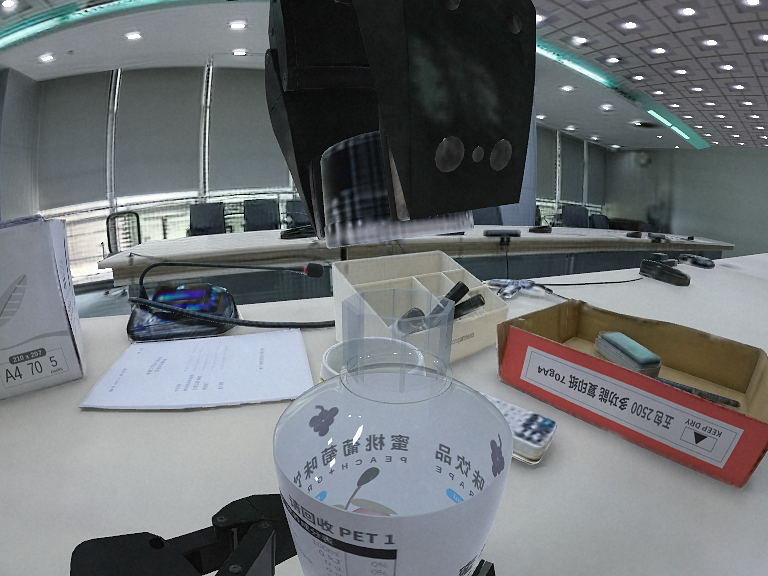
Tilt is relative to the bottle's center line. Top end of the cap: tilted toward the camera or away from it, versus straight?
Away
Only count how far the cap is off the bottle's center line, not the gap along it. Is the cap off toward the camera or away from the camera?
toward the camera
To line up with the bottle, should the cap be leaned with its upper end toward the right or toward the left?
Its upper end should be leaned toward the right.
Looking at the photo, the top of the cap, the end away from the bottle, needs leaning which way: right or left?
right
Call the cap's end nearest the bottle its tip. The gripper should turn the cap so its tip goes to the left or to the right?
So the tip goes to the left.
